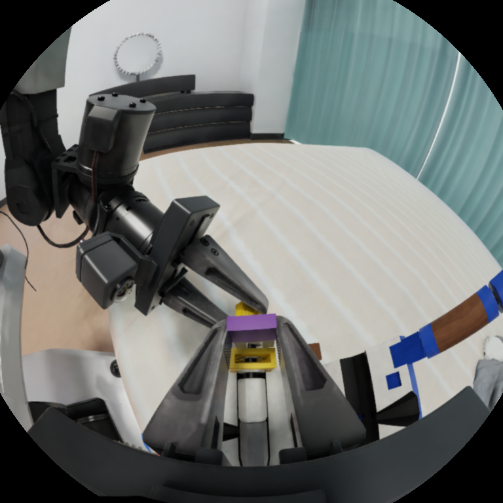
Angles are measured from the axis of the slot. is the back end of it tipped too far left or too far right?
left
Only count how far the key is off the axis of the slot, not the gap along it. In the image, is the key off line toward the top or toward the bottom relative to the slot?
Toward the top
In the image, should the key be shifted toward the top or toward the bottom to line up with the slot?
Toward the bottom
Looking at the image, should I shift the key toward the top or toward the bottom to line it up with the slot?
Shift it toward the bottom of the image.
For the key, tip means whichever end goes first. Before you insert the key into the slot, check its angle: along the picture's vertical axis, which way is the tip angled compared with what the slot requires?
Down
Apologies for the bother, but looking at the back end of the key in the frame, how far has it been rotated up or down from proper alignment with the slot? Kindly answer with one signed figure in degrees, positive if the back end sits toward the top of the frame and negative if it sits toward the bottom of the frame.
+2°
